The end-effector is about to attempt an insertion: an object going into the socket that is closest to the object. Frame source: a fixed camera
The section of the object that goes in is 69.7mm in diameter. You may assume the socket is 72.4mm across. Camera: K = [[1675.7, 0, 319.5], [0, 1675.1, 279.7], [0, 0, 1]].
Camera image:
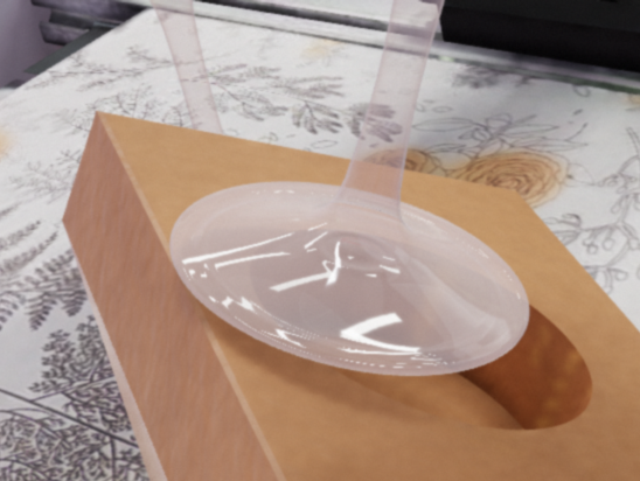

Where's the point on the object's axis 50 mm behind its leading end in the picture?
(411, 33)
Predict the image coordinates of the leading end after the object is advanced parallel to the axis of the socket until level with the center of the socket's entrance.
(335, 311)
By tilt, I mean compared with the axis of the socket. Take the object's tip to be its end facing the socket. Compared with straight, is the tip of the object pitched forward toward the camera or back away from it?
The tip is pitched back away from the camera.
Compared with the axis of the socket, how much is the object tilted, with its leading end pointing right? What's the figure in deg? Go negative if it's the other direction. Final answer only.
6.7
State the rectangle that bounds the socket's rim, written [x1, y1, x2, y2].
[250, 229, 592, 429]
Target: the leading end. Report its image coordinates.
(349, 276)
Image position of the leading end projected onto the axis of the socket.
(437, 287)
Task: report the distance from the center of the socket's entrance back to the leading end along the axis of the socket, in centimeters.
0.80 cm
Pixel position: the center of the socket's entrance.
(422, 322)
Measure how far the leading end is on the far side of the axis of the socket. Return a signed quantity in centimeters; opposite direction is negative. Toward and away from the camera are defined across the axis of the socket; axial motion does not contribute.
-1.14
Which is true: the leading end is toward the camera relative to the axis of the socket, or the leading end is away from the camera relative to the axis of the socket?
Toward
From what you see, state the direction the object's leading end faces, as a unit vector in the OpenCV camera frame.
[-0.21, 0.86, 0.47]
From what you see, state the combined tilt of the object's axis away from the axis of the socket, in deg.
8.0°
